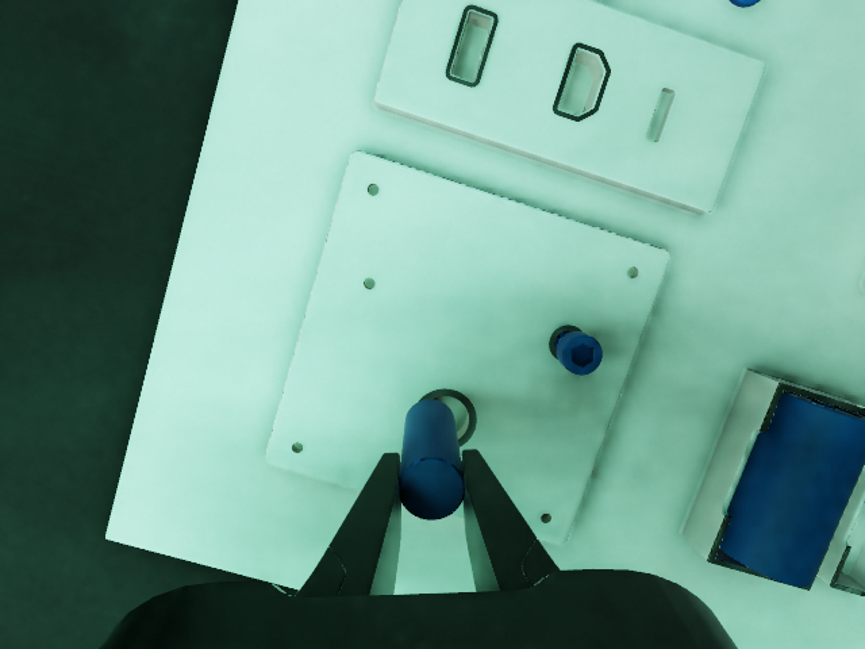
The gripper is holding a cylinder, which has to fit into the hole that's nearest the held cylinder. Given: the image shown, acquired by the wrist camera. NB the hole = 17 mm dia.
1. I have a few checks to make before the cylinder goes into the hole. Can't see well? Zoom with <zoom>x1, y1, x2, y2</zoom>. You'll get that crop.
<zoom>330, 340, 510, 520</zoom>
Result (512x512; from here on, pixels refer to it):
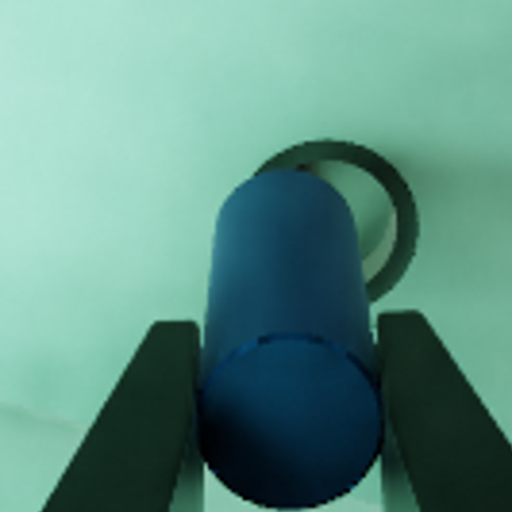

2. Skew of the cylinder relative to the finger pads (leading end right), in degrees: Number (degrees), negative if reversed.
0.0

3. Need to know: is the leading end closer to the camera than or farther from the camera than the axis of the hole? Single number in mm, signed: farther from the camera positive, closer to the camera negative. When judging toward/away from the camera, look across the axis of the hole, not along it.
-3.7

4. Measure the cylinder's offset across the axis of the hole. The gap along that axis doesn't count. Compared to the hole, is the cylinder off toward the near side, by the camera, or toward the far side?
Toward the near side, 3.7 mm.

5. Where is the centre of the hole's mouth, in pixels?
(326, 228)

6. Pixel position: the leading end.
(285, 236)

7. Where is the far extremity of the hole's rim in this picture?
(334, 296)

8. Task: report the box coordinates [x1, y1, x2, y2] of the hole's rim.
[255, 160, 397, 296]

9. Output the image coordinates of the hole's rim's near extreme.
(317, 160)

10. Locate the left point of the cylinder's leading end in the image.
(214, 244)

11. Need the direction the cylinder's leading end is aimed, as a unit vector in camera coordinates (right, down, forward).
[-0.01, -0.16, 0.99]

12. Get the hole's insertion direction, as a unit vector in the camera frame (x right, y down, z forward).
[-0.03, -0.15, 0.99]

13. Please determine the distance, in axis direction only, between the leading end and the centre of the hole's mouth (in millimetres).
11.9 mm

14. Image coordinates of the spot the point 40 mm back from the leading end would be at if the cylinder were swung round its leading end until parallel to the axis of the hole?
(297, 377)

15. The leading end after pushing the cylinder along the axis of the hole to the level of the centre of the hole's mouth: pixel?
(282, 204)

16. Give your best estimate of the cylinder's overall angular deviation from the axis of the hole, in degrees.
1.2°
